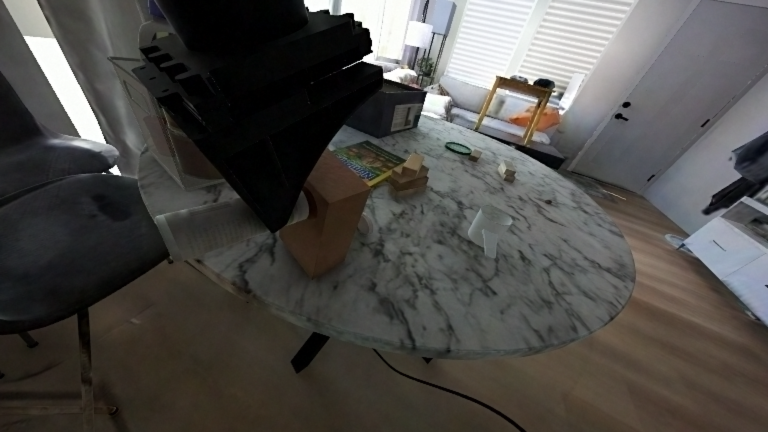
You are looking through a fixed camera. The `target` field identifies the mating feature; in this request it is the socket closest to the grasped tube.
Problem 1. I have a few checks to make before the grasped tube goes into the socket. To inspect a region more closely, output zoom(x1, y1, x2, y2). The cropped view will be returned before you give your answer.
zoom(100, 80, 360, 340)
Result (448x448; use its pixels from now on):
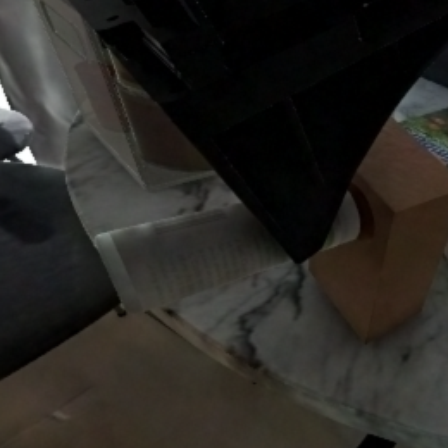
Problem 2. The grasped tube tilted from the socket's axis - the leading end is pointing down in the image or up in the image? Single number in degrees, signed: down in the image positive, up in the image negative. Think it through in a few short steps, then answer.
Leading end at x=343, y=211
50 mm back along its center line: x=222, y=245
If it were straight, that would be at x=223, y=249
The difference has a component of 4.2 px up in the image
At about 2.68 px/mm, that's 4.2 / 2.68 = 1.6 mm
Its tail end leans asin(1.6 / 50) = 2° that way, so its leading end points down in the image
Final answer: 2
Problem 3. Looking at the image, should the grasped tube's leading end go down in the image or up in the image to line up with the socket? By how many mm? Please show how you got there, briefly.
Leading end at x=343, y=211, socket at x=355, y=212
Gap along the axis ≈ 6.2 mm
Pushed straight in, it lands at x=355, y=207
Its miss has a component of 5.2 px up in the image
Scale that way ≈ 2.12 px/mm
Offset = 5.2 / 2.12 = 2.5 mm
Final answer: down, 2.5 mm
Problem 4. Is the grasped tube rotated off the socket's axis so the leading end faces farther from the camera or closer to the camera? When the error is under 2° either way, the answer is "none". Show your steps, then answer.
If it were straight, the grasped tube would be seen about 65° from end-on
It's seen about 65° from end-on
Its tail end leans 65 - 65 = 0°
Final answer: none
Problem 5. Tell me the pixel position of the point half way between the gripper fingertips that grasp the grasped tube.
x=292, y=234
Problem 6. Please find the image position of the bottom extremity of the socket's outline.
x=367, y=242
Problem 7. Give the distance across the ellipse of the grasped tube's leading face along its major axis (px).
61 px
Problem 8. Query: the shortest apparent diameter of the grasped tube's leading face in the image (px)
26 px
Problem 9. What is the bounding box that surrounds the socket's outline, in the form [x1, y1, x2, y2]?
[338, 181, 374, 242]
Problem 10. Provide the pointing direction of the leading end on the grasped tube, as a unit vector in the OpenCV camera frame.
[0.67, -0.30, 0.68]
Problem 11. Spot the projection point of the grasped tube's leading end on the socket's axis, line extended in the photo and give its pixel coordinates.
x=344, y=216
